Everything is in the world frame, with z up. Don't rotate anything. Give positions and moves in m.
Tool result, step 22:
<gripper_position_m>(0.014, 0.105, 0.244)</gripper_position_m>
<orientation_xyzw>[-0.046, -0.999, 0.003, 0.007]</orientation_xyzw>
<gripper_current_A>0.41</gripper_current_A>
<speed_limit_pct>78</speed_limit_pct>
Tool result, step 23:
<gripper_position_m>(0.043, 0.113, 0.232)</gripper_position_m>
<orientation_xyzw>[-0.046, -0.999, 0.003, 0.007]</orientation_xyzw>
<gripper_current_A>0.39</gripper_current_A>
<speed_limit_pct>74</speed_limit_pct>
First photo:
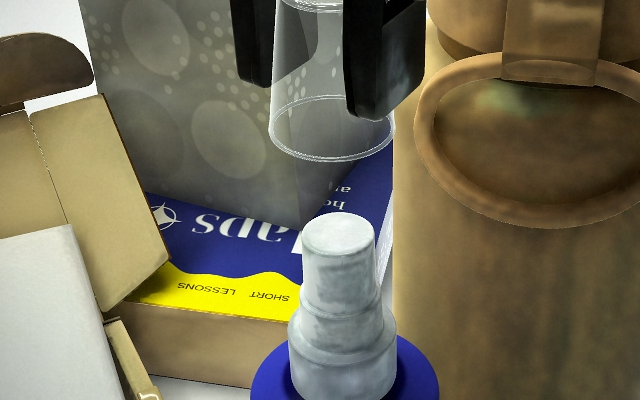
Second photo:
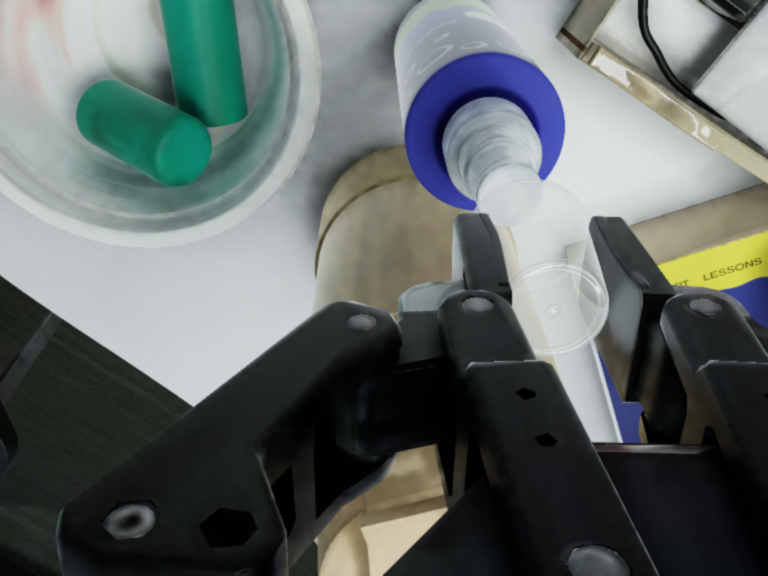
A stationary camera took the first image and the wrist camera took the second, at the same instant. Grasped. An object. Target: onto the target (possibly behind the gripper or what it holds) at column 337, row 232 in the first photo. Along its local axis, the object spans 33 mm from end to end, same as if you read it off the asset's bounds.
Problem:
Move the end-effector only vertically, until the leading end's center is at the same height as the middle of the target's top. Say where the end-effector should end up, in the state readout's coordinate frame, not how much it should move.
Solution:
(0.043, 0.113, 0.202)

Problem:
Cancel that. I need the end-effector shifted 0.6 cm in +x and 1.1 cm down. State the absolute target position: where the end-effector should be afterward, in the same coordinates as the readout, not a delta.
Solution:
(0.049, 0.113, 0.221)

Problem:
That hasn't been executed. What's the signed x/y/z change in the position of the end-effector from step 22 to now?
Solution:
(0.029, 0.008, -0.012)

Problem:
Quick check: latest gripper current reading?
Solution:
0.39 A
